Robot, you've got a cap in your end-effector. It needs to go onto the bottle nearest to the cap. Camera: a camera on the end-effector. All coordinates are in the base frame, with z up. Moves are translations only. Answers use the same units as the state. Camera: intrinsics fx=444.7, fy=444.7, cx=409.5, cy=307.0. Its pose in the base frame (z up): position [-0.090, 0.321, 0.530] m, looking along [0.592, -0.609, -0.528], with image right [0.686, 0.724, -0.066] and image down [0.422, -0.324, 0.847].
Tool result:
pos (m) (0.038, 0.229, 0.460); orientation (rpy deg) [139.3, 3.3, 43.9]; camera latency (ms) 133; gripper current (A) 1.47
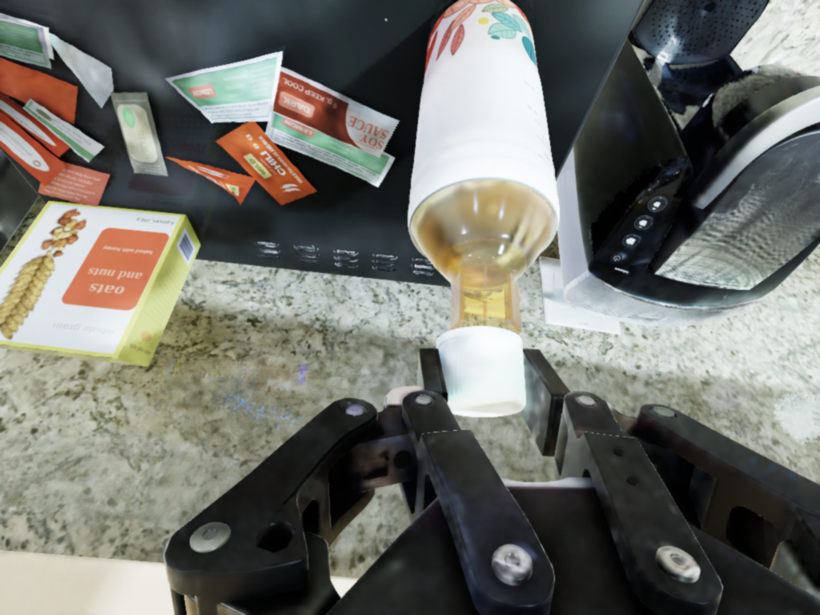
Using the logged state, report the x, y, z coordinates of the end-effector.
(0.038, 0.229, 0.460)

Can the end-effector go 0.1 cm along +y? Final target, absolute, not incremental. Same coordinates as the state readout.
(0.038, 0.230, 0.460)

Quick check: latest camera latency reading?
133 ms

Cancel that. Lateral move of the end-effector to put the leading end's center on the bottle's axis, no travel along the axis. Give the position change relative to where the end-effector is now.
(0.002, 0.002, 0.000)
